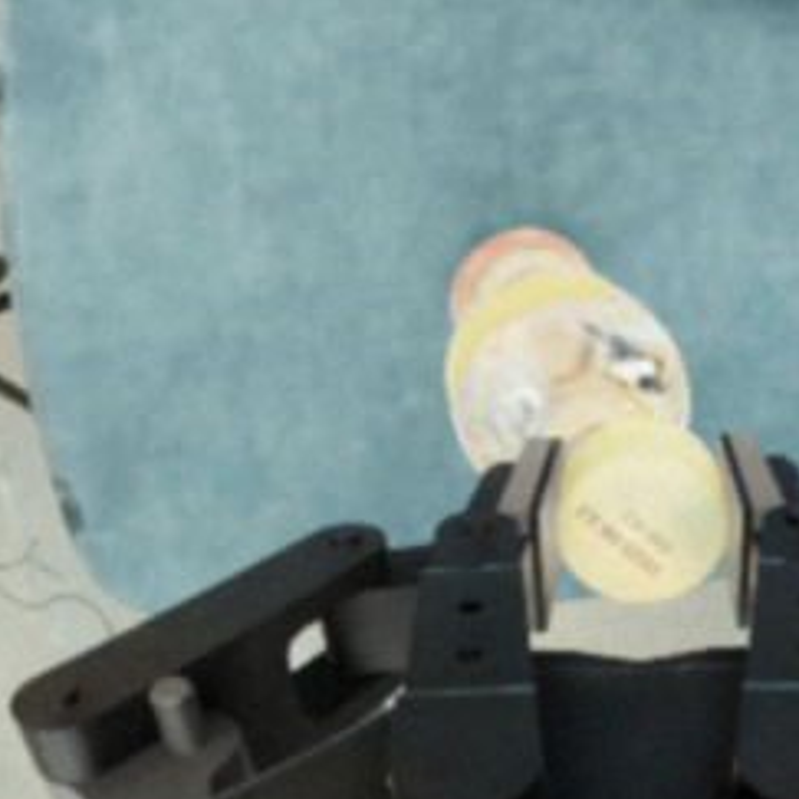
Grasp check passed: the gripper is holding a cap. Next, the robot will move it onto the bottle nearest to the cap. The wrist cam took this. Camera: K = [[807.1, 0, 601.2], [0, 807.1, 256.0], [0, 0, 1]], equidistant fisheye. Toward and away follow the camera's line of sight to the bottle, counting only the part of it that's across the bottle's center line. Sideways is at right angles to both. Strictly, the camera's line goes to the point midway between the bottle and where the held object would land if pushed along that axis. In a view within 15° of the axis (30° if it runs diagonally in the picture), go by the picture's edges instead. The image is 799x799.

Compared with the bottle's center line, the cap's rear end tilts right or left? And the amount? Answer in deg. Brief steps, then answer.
Leading end at [641, 492]
10 mm back along its center line: [641, 516]
If it were straight, that would be at [653, 515]
The difference has a component of 11.3 px left
At about 5.59 px/mm, that's 11.3 / 5.59 = 2.0 mm
Its rear end leans asin(2.0 / 10) = 12° that way, so its leading end points right
=> Left, 12°
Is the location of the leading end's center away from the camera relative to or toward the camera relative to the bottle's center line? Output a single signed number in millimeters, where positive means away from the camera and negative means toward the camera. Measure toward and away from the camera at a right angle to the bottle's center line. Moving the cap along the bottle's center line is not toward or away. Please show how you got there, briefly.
Leading end at [641, 492], bottle at [602, 469]
Gap along the axis ≈ 25.0 mm
Pushed straight on, it lands at [616, 447]
Its miss has a component of 13.8 px toward the camera
Scale that way ≈ 4.12 px/mm
Offset = 13.8 / 4.12 = 3.3 mm
=> -3.3
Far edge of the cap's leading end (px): [671, 556]
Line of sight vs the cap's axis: 25°
